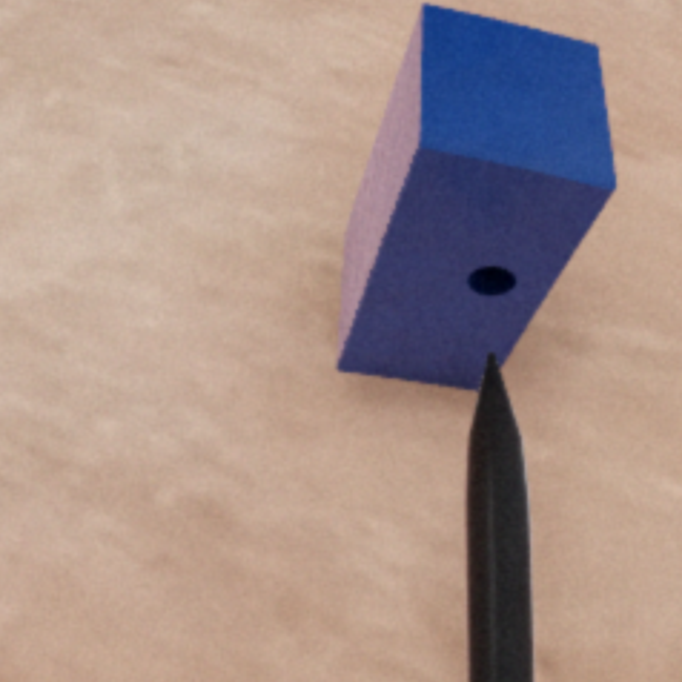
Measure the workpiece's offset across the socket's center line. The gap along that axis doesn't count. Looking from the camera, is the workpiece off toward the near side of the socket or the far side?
Near side

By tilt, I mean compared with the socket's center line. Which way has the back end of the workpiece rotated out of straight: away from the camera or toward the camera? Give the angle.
Away from the camera, 7°
